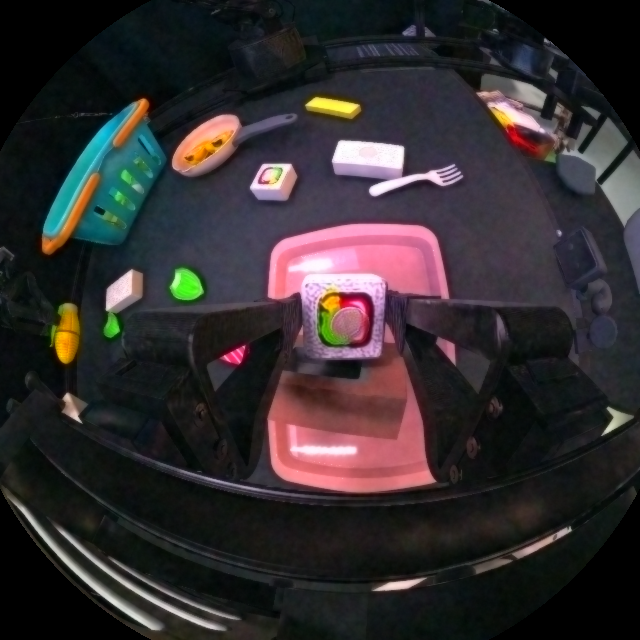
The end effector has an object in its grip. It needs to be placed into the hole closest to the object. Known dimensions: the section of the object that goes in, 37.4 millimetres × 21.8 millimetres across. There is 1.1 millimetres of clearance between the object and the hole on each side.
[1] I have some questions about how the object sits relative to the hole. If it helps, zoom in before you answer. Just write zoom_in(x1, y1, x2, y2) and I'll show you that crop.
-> zoom_in(210, 200, 440, 430)
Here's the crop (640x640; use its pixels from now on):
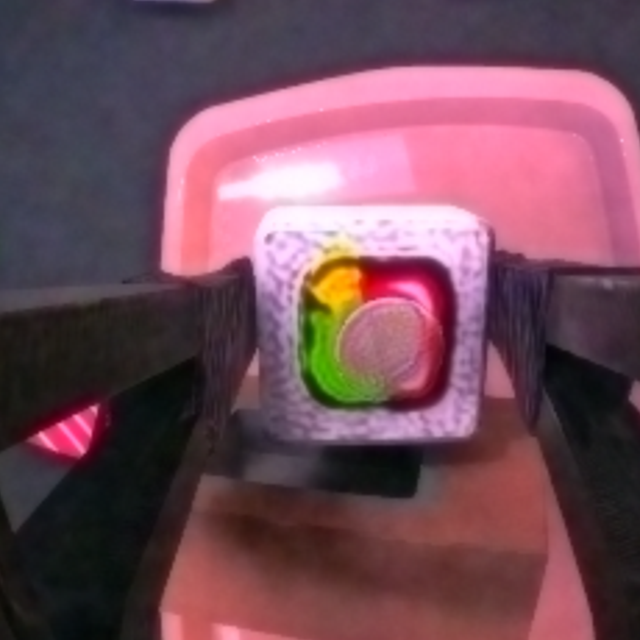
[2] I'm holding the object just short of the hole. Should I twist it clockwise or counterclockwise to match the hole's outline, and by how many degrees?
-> Clockwise, 15 degrees.
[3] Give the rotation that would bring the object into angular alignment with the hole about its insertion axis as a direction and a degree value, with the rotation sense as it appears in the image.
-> clockwise 15 deg
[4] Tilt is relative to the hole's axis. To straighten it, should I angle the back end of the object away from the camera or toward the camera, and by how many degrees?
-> Toward the camera, 8 degrees
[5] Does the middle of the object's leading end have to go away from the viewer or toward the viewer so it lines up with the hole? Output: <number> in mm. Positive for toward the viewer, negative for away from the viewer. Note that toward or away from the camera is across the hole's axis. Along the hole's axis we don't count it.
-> -0.5
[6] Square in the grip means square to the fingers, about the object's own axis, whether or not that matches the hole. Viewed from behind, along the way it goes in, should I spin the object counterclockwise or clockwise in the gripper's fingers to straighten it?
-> clockwise
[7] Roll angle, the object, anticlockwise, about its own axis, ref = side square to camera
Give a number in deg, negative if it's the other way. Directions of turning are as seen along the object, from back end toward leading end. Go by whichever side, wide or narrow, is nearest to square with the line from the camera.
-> 6
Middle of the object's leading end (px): (368, 423)
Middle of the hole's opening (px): (315, 449)
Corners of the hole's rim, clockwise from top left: (236, 407), (428, 427), (414, 501), (192, 472)
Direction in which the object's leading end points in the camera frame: [0.01, 0.96, 0.27]
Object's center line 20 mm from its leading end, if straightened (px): (369, 321)
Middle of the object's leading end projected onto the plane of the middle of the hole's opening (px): (367, 451)
